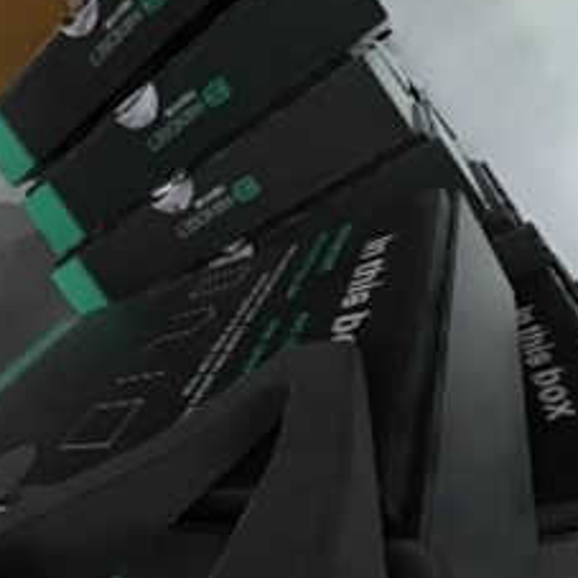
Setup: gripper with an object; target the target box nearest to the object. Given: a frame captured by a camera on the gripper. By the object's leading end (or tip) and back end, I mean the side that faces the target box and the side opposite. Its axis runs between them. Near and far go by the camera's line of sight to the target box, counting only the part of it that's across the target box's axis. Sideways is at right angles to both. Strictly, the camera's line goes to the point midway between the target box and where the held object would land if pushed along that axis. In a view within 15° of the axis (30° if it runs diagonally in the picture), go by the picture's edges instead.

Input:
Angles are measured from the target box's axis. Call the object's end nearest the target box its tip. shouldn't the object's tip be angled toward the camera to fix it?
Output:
no

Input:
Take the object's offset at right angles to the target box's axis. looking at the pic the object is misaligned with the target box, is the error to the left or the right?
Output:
to the left

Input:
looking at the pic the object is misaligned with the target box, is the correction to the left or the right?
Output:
to the right

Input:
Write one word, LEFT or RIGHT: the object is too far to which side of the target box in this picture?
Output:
LEFT

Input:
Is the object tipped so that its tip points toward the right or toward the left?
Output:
Its tip points toward the right.

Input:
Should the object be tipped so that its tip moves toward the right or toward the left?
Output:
Its tip should move toward the left.

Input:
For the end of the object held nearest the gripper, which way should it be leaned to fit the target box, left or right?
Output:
right

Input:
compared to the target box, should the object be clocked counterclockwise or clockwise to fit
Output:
counterclockwise

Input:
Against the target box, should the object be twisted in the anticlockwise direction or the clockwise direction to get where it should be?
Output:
anticlockwise
